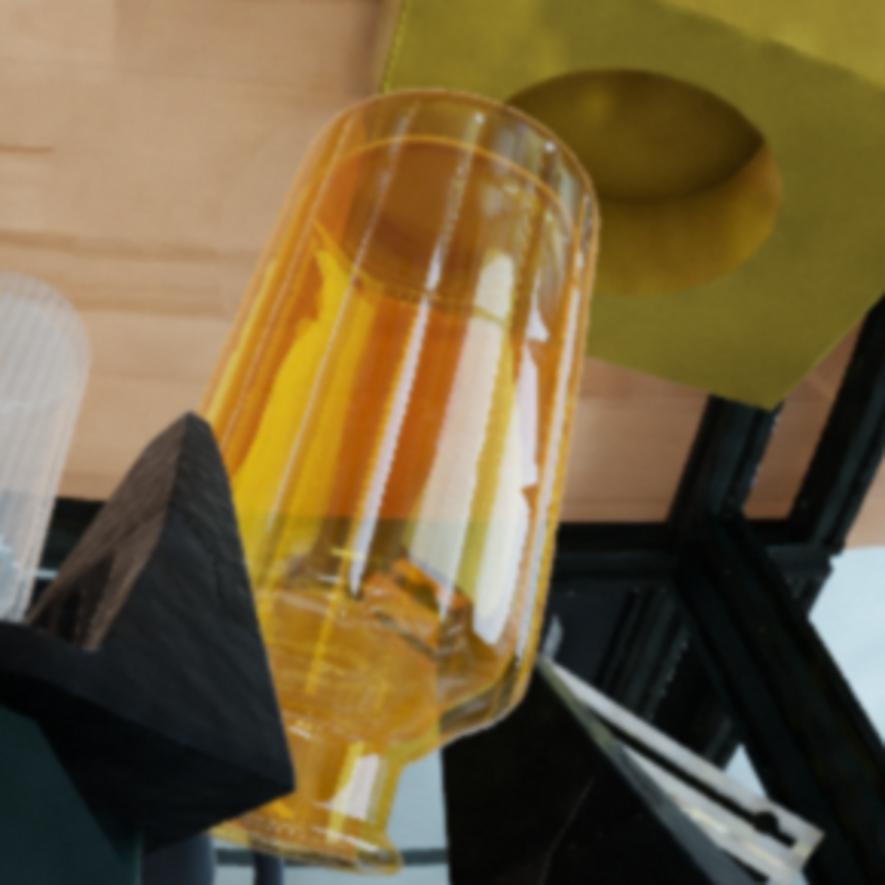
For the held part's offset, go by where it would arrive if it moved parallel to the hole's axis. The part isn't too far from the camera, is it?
Yes, it is.

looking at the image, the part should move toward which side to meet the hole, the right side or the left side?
the right side

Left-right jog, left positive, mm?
-33 mm

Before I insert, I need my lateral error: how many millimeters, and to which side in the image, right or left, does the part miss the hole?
33 mm, left
